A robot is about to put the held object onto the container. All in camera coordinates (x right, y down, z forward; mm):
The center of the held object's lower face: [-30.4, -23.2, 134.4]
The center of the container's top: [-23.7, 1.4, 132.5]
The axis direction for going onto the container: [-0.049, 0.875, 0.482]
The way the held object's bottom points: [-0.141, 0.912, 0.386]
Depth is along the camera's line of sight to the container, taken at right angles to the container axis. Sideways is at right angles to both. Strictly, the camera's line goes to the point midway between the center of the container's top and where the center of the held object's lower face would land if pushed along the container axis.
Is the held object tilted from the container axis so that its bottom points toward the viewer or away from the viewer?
toward
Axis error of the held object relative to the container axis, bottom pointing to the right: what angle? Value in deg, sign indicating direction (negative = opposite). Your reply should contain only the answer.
-6
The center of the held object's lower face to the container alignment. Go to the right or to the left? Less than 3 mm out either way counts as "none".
right
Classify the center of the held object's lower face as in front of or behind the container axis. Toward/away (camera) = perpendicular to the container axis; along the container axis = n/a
behind
